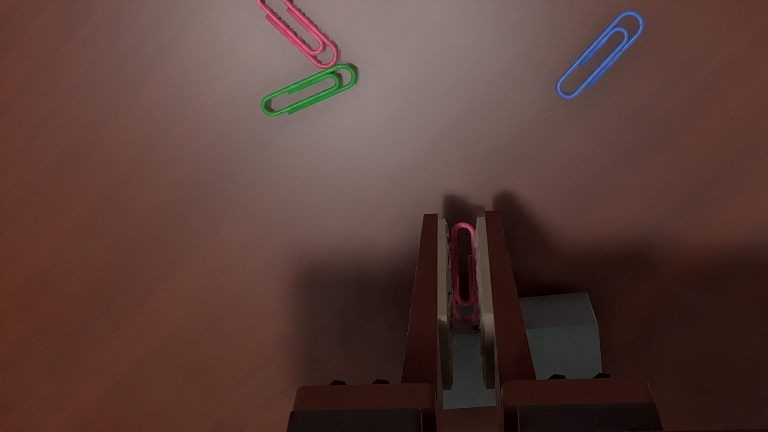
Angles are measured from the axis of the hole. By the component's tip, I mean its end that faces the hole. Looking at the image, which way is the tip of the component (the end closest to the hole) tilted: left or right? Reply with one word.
left
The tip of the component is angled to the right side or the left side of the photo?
It is angled to the left side.
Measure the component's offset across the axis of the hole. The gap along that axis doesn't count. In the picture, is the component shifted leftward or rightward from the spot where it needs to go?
It's shifted leftward.
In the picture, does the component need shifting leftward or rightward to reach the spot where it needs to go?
It needs shifting rightward.
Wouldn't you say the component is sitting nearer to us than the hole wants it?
No
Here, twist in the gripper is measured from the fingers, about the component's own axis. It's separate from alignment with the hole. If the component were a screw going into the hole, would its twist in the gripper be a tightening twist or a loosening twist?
It would be a tightening twist of 17 degrees.
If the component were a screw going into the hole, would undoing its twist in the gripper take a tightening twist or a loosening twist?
It would take a loosening twist of 17 degrees.
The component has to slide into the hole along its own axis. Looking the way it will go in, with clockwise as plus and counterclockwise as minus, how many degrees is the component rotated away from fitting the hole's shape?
+15°
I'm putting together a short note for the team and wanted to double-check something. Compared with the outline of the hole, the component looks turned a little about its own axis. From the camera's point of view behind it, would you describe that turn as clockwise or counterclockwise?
Clockwise
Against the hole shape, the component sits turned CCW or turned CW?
CW
